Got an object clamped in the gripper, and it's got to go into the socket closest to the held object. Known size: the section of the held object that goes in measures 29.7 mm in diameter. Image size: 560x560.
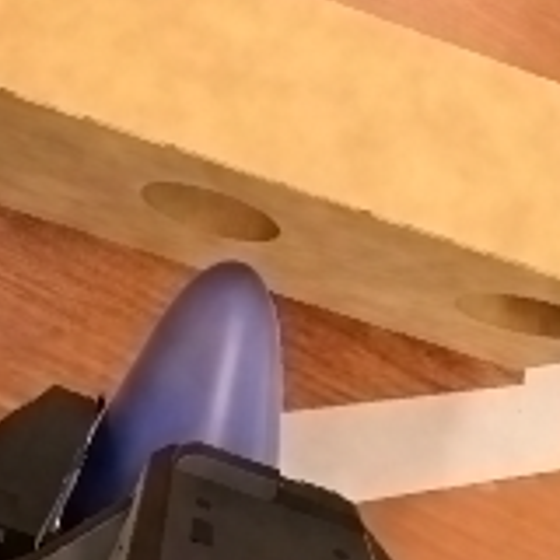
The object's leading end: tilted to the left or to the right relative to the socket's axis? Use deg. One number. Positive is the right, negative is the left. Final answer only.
-1
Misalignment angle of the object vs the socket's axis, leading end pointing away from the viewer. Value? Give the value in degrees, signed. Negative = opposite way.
2
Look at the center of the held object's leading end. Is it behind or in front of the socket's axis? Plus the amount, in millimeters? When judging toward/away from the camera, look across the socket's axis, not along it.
Hard to tell from this view: probably between 11.0 mm in front and 1.0 mm behind. A closer look or another angle would help.
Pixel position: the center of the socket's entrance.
(210, 213)
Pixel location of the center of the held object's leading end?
(240, 262)
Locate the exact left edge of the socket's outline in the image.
(139, 191)
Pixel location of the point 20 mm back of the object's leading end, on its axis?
(214, 352)
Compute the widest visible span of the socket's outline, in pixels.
146
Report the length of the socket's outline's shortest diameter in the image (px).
42
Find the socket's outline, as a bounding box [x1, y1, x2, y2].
[140, 182, 280, 241]
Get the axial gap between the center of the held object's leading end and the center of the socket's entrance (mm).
9.2
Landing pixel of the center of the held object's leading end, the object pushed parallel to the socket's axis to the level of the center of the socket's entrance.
(251, 224)
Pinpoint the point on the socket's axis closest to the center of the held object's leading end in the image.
(197, 251)
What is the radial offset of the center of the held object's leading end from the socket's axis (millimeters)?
10.0
